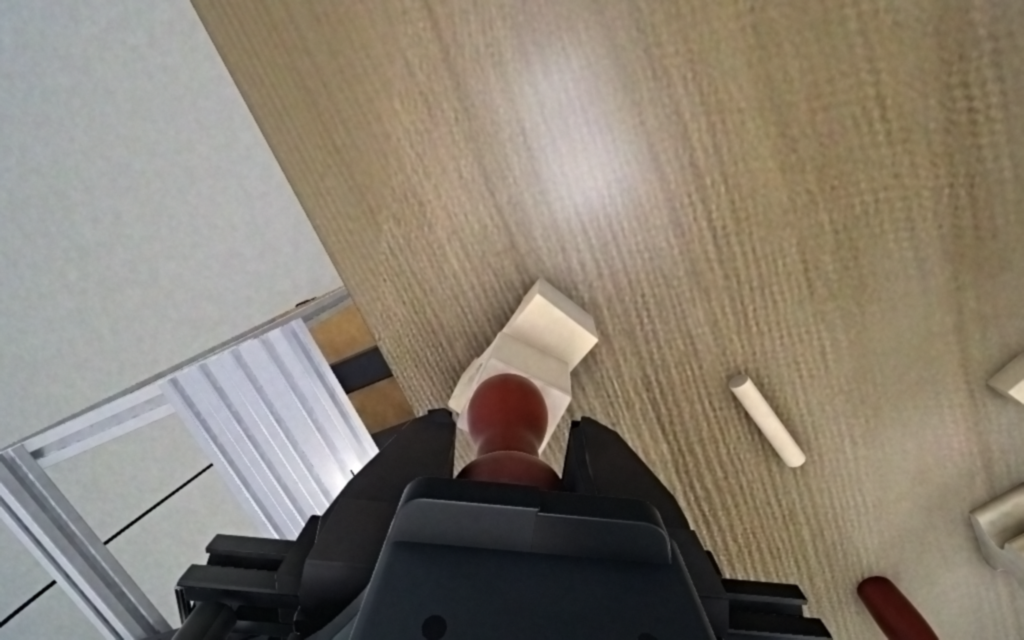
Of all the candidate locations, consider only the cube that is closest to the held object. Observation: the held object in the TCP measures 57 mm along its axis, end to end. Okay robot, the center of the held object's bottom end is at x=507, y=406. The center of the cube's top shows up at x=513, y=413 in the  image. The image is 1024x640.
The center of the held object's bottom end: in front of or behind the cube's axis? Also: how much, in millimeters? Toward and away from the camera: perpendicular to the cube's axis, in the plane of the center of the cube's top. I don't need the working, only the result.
In front, 4 mm

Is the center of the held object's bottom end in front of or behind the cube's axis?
In front

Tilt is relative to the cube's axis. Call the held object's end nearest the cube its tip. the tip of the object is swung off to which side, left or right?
left

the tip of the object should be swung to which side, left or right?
right
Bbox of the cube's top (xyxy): [454, 357, 575, 465]
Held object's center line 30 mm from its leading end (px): x=507, y=464
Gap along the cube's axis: 3 mm
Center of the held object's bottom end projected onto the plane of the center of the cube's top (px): x=508, y=401
